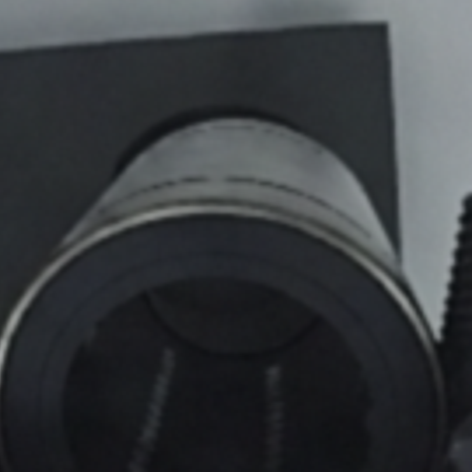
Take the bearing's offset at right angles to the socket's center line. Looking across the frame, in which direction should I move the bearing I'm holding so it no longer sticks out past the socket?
To the left.
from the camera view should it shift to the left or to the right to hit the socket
to the left
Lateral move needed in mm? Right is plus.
-1.6 mm
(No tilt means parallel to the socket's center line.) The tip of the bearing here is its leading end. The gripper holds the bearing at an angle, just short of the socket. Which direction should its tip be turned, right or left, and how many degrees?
Left, 4 degrees
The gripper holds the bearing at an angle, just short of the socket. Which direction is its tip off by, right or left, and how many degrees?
Right, 4 degrees
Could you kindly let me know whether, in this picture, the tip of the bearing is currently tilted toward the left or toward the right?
The tip is tilted toward the right.
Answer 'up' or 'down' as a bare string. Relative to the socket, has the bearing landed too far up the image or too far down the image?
up
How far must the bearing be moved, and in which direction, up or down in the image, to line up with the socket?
3.7 mm down
